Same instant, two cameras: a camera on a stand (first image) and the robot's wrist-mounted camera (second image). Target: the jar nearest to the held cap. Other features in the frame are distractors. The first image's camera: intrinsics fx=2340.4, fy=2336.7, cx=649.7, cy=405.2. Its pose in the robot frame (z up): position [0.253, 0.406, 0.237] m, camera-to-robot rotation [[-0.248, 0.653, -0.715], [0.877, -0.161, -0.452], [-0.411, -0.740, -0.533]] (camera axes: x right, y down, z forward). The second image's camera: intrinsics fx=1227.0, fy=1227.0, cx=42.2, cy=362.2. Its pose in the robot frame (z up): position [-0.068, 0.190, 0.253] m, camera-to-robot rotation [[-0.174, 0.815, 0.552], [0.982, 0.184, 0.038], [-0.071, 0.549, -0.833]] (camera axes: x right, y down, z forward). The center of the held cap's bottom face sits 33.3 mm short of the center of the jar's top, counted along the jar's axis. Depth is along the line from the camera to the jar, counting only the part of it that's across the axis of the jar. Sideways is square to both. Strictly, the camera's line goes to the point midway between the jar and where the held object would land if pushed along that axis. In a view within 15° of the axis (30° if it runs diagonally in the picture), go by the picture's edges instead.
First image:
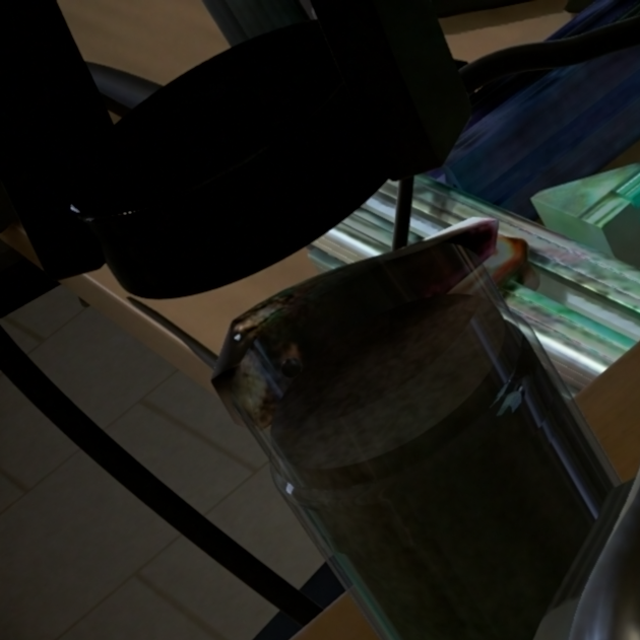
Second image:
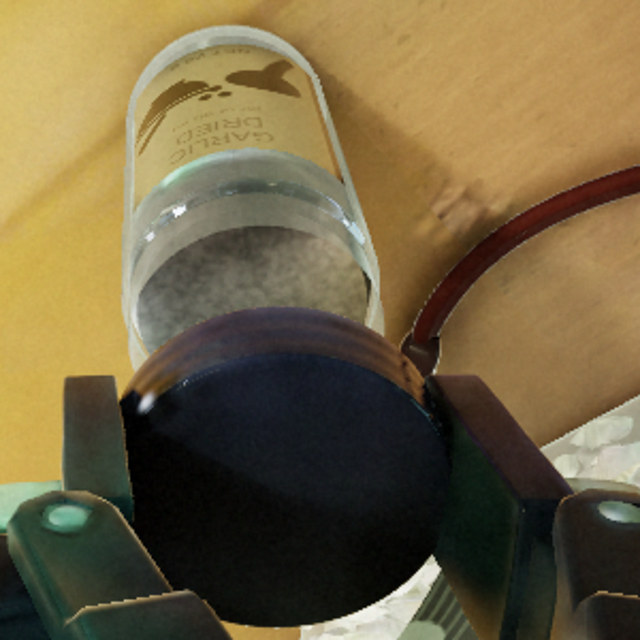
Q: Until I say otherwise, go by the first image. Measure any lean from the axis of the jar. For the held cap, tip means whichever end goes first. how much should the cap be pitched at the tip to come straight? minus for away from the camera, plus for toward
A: -2°

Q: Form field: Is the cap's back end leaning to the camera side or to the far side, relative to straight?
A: The back end leans 2° to the far side.

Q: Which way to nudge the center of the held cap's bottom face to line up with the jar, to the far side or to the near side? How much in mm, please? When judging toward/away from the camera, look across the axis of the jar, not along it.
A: 2 mm to the far side

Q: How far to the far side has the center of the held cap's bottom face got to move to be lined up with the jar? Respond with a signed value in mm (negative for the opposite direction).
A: 2
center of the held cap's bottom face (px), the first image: (267, 194)
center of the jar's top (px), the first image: (386, 378)
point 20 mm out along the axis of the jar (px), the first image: (316, 267)
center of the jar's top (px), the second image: (250, 311)
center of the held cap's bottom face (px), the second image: (271, 446)
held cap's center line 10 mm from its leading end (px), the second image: (277, 489)
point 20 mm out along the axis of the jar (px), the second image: (260, 381)
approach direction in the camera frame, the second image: [0.07, -0.55, 0.83]
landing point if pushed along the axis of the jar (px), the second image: (254, 320)
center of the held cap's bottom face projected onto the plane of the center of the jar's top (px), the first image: (388, 384)

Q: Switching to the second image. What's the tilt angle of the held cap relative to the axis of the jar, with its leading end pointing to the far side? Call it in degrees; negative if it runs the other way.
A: 2
